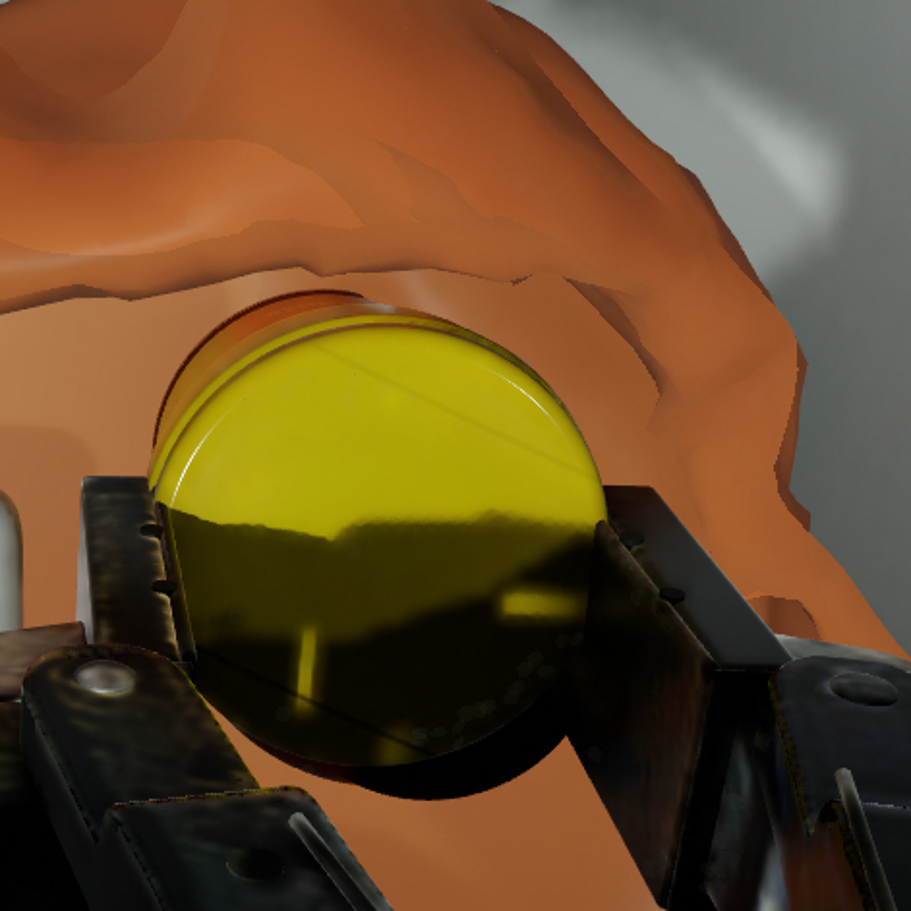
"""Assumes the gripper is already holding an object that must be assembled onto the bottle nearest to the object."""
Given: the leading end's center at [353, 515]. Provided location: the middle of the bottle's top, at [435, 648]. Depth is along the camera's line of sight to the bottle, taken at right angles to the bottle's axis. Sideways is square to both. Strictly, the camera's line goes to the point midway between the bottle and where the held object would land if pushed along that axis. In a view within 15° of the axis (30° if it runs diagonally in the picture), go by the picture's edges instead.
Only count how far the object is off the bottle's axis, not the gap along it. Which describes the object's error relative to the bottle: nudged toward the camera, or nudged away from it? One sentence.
It's nudged toward the camera.
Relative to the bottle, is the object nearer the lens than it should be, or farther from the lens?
Nearer
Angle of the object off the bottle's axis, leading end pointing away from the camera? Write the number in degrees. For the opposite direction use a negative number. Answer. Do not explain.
-1
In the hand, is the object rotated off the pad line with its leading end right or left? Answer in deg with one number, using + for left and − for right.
-2
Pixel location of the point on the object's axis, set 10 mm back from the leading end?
[369, 543]
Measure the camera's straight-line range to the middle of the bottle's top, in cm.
19.1 cm
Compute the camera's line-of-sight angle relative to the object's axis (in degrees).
16°
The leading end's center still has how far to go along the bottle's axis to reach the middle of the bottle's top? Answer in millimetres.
8 mm
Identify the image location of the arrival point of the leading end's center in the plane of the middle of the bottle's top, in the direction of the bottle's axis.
[342, 497]
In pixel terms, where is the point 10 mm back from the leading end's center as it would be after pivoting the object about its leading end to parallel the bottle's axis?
[369, 541]
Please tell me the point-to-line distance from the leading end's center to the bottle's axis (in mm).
18 mm
